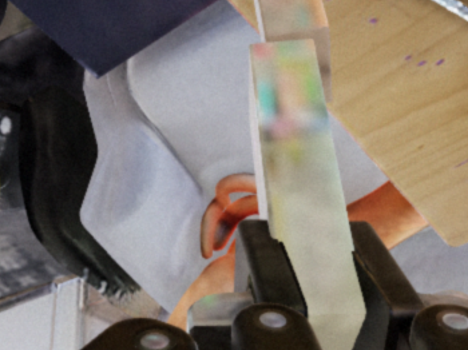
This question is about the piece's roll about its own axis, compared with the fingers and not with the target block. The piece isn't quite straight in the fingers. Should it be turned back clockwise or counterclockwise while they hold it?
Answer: It should be turned back clockwise, 7.0 degrees.

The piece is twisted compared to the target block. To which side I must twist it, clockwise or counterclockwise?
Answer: Counterclockwise

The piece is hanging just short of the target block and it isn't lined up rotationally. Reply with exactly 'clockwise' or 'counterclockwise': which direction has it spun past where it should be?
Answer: clockwise

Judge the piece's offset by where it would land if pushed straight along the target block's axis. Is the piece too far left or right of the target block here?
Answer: left
